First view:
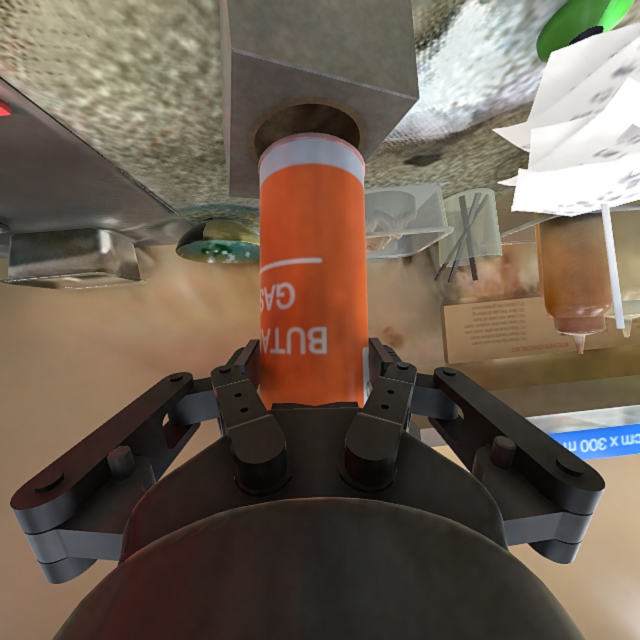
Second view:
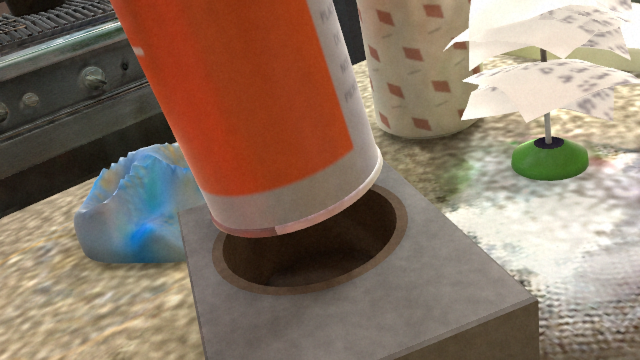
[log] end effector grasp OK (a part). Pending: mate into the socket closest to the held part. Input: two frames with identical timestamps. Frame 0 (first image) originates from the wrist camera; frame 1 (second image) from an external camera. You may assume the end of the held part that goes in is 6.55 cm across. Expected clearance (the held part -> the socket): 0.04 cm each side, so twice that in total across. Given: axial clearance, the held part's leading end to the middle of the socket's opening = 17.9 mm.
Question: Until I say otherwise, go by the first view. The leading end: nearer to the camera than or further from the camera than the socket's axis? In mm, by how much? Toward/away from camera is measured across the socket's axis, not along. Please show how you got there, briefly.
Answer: The first view: leading end at [312, 173], socket at [307, 148]
The second view: leading end at [296, 184], socket at [308, 228]
Let g be the gap along the axis, d the offset away from the first view's camera, and s the offset to the right in the first view
s ≈ 1.2 mm
In the first view it looks 13.3 mm out along the axis: 0.83 g + 0.55 d = 13.3
In the second view it looks 16.7 mm out along the axis: 0.84 g - 0.46 d + 0.28 s = 16.7
Solving: g = 17.9 mm, d = -2.9 mm
Answer: 2.9 mm nearer

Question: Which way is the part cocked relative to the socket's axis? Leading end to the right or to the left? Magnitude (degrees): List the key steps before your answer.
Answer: Leading end at [312, 173]
50 mm back along its center line: [313, 252]
If it were straight, that would be at [319, 253]
The difference has a component of 6.2 px to the left
At about 1.61 px/mm, that's 6.2 / 1.61 = 3.9 mm
Its rear end leans asin(3.9 / 50) = 4° that way, so its leading end points to the right
Answer: 4° right

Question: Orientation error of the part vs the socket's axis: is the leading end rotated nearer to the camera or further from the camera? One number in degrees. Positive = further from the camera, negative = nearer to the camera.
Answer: +5
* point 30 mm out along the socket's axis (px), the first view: [312, 195]
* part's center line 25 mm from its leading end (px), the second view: [272, 123]
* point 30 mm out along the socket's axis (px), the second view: [290, 158]
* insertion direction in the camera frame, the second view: [0.20, 0.86, 0.47]
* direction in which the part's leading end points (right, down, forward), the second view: [0.31, 0.84, 0.44]
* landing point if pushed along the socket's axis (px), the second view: [306, 224]
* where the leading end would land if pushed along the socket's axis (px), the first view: [309, 145]
